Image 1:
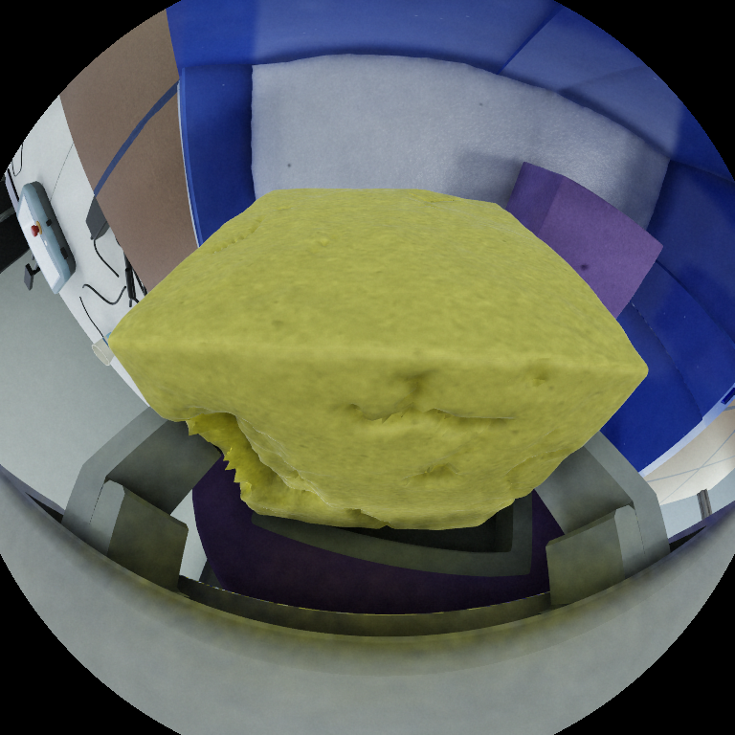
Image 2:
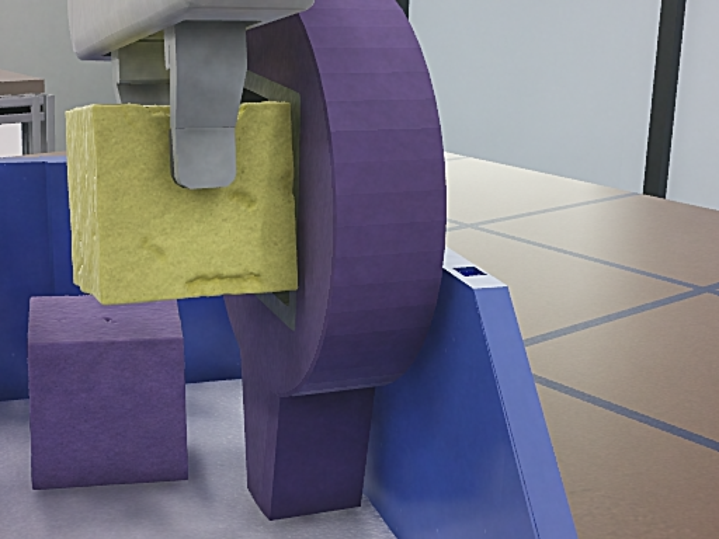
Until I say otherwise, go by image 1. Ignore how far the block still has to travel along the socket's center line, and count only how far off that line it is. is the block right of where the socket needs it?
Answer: no

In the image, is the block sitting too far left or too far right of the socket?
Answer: Left

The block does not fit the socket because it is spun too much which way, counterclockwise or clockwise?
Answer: counterclockwise

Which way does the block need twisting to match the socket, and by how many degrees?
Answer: Clockwise, 10°
